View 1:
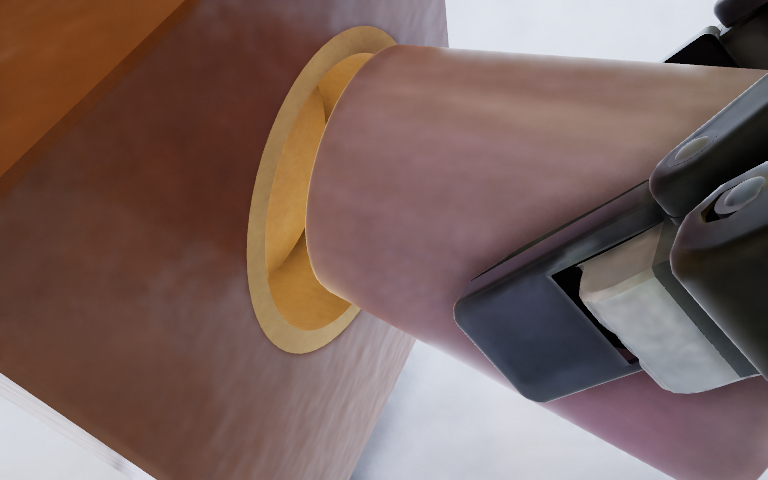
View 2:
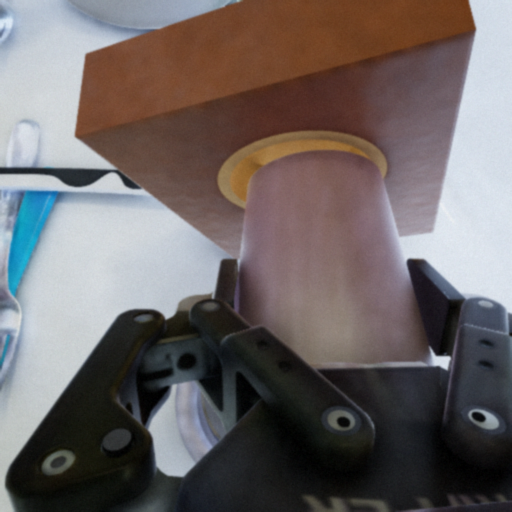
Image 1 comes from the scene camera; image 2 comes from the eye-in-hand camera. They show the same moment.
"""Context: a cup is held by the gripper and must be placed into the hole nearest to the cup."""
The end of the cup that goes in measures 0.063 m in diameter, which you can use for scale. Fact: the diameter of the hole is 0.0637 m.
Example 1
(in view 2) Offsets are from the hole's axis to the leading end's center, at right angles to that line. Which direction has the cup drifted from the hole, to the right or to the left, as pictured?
It has drifted to the right.

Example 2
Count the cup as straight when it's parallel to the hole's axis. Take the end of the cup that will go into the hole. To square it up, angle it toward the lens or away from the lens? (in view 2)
Away from the lens

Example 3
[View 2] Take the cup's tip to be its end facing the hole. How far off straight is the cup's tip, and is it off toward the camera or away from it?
3°, toward the camera

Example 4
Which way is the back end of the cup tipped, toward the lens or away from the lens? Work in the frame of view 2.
Away from the lens

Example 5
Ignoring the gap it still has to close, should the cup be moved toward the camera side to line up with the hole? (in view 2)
No

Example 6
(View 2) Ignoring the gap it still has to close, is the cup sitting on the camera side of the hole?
Yes
